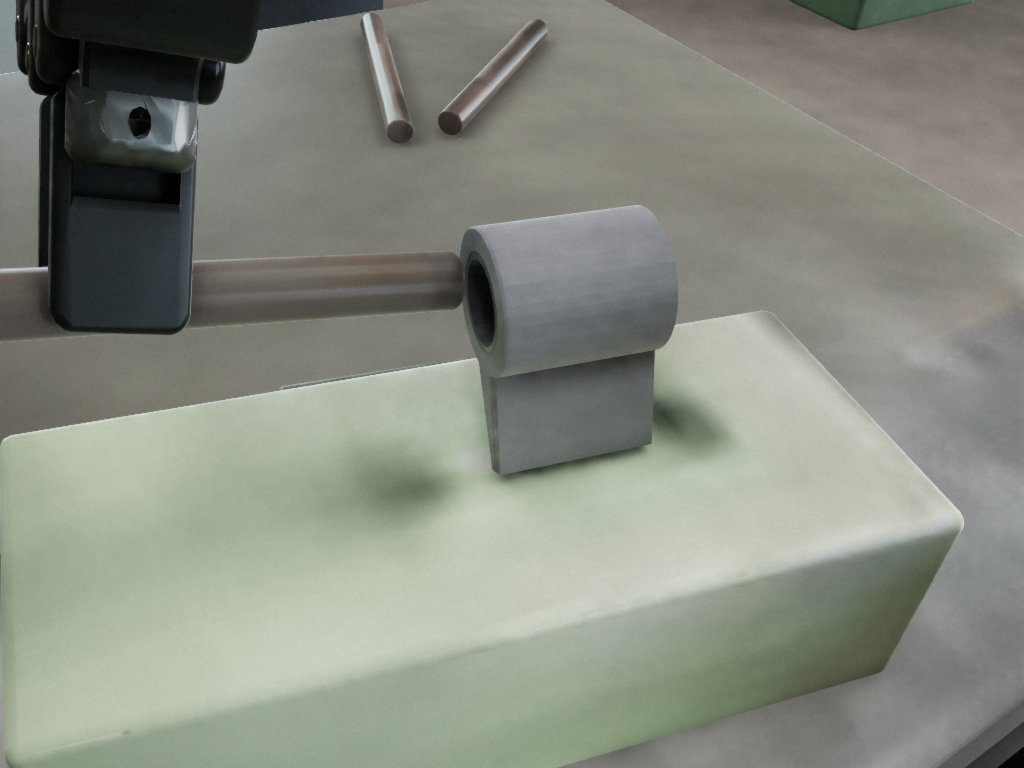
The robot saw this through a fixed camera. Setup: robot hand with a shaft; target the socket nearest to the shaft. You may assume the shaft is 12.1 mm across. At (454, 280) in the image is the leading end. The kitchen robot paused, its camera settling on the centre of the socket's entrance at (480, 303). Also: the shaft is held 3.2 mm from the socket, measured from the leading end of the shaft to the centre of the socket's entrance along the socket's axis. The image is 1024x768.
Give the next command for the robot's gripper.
Tilt the shaft's back end 4° down in the image and 11° away from the camera, pivoting on its leading end. Shift the shaft 5.4 mm down in the image and 5.8 mm toward the camera. Then slide it straight in.
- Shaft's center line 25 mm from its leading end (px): (336, 287)
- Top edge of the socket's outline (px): (474, 258)
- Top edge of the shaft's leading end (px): (451, 250)
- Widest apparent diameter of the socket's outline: 89 px
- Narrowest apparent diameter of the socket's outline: 24 px
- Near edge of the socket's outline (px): (493, 302)
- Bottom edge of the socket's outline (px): (487, 347)
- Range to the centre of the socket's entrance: 19.8 cm
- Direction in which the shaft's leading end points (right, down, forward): [0.88, -0.10, 0.46]
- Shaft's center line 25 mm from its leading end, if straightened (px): (332, 298)
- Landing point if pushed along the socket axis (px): (469, 278)
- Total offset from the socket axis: 7.9 mm
